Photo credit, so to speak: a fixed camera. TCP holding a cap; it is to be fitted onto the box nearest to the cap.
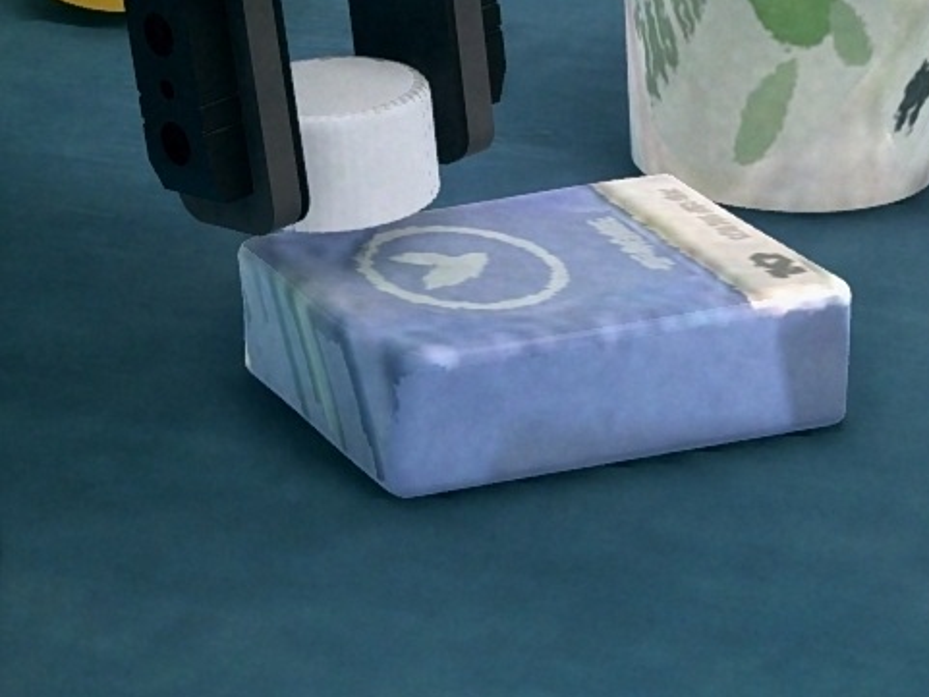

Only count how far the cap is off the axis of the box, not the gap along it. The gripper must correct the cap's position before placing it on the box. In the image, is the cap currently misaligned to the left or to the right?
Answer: To the left

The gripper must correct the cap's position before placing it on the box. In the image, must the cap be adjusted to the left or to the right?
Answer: To the right

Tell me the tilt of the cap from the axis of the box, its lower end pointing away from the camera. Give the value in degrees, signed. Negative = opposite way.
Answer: 0

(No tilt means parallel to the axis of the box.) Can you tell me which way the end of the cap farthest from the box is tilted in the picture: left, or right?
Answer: Left

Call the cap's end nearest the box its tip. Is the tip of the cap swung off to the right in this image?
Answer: Yes.

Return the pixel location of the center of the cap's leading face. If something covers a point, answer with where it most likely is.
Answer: [337, 196]

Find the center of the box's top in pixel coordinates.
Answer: [541, 257]

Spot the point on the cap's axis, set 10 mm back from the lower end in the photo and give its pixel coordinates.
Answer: [331, 131]

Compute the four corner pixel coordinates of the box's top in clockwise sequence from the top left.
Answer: [231, 235], [671, 167], [852, 279], [394, 358]

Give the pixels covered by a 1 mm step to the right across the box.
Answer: 6.9

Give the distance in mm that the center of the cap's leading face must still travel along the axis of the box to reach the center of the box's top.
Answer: 8.3 mm

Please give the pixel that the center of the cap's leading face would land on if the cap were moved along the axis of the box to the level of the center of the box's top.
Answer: [336, 249]

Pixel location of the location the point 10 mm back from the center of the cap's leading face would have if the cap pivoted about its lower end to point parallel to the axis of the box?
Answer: [339, 131]
